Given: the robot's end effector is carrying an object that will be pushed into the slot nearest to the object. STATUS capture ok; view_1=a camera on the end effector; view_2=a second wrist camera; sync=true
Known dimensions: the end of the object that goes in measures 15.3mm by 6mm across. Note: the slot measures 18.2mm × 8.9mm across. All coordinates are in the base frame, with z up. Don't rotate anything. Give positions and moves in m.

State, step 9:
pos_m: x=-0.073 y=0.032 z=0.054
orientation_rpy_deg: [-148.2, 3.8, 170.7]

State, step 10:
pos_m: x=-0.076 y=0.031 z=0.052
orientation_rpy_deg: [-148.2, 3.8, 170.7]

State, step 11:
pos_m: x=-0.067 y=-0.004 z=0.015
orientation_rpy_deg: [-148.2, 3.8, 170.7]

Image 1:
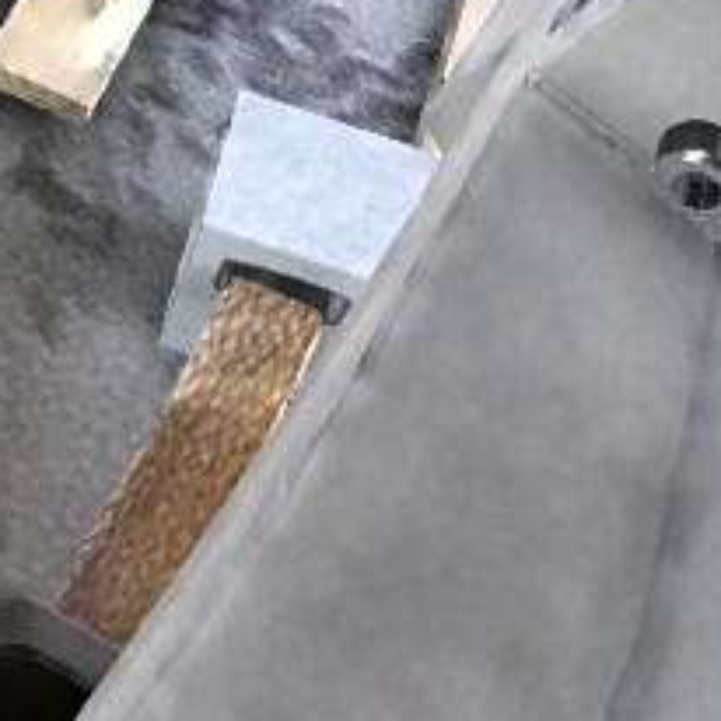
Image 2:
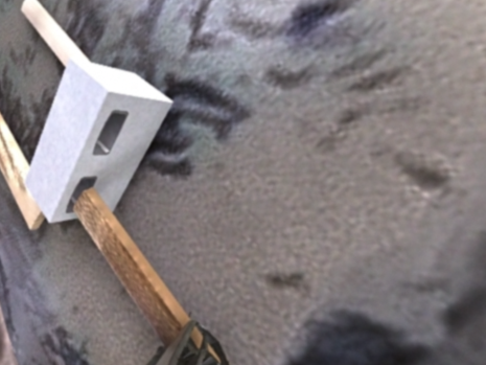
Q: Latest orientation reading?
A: [-148.2, 3.8, 170.7]
